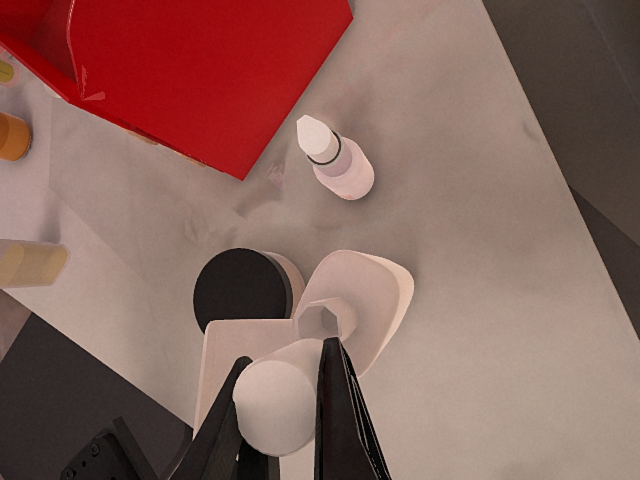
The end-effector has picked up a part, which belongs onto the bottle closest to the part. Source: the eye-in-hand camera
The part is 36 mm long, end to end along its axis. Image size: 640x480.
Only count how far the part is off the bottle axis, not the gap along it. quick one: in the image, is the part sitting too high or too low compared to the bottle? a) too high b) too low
b
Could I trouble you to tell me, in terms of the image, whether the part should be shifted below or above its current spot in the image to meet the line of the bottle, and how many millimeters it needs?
Above, 14.1 mm
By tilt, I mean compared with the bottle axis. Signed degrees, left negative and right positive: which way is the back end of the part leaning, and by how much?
+3.1°
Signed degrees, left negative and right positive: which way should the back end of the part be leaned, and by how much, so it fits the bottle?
-3.1°
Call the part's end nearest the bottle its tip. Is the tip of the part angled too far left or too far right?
Too far left
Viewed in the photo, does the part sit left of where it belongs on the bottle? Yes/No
No
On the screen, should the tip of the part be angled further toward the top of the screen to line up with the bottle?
Yes
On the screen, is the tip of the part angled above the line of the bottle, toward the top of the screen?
No
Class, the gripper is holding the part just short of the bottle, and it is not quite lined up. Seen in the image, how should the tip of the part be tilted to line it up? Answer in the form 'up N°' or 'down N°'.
up 3.0°
